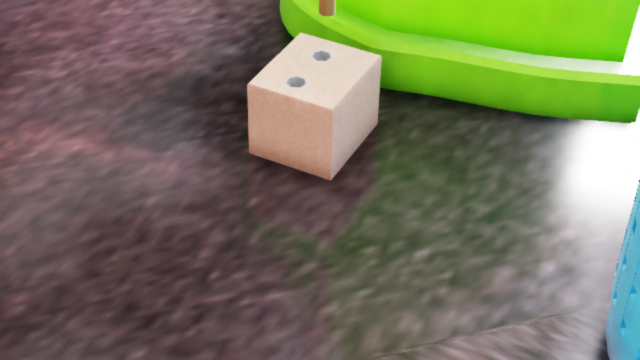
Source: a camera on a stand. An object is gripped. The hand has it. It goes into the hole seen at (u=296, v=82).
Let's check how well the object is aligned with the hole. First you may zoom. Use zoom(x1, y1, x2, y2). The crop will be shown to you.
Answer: zoom(260, 0, 370, 110)
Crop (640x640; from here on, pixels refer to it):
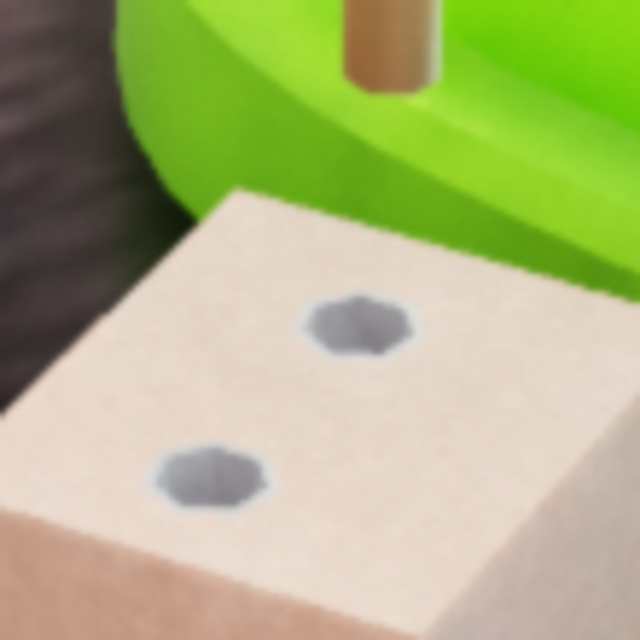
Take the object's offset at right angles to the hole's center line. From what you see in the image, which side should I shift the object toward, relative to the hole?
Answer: The left
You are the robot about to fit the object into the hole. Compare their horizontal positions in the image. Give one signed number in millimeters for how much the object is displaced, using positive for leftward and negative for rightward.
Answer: -8.1 mm
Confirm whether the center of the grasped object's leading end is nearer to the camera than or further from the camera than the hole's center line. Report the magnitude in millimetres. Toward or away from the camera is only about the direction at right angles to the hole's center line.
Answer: further, 2.0 mm
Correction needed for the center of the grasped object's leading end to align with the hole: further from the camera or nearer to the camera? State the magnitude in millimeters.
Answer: nearer, 2.0 mm
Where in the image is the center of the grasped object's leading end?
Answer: (390, 73)
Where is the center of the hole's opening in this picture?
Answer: (210, 478)
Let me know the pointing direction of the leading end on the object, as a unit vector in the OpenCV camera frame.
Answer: [-0.02, 0.79, 0.61]
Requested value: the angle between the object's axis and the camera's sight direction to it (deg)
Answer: 61°
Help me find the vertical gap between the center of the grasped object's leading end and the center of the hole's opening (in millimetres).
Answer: 21.1 mm
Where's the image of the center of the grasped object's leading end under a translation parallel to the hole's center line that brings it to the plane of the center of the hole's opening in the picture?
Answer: (380, 458)
